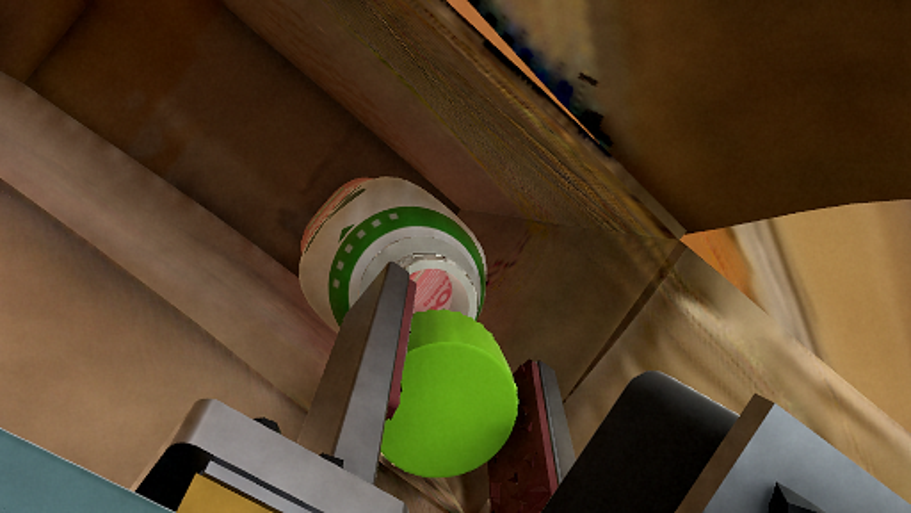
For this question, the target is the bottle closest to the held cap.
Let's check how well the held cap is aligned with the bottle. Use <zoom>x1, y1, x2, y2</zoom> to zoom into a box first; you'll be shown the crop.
<zoom>250, 173, 590, 513</zoom>
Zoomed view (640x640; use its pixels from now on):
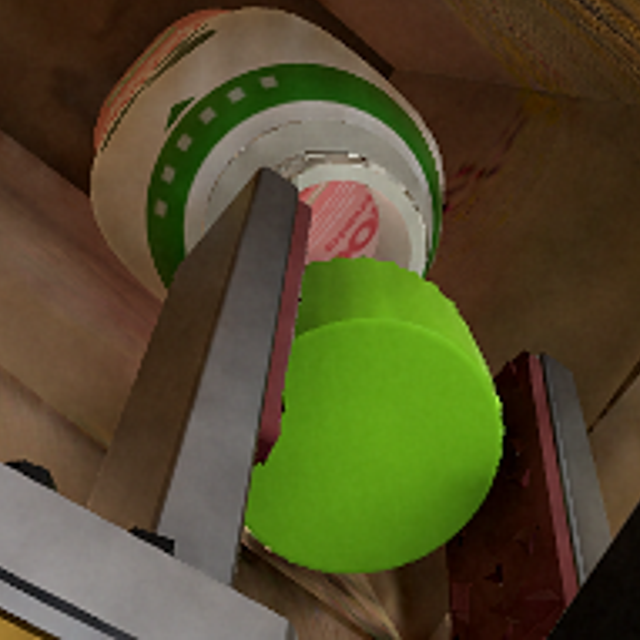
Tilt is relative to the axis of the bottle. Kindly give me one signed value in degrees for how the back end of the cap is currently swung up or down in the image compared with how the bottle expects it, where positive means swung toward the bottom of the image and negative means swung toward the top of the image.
+8°
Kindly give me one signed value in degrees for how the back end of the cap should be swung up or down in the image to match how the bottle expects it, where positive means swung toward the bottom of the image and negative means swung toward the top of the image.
-8°
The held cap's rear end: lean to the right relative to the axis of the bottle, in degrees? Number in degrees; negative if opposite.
-5
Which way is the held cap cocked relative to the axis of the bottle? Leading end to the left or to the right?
Right
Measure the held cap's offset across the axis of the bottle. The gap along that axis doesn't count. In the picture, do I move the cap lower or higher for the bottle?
Move it higher in the picture.
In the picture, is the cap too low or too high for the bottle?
It's too low in the picture.
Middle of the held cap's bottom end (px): (345, 382)
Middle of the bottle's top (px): (338, 254)
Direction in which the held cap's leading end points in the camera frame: [-0.15, -0.25, 0.96]
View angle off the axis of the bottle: 16 degrees
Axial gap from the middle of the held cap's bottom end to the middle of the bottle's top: 23.3 mm
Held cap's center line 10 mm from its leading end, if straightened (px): (363, 410)
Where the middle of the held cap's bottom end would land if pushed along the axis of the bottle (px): (311, 330)
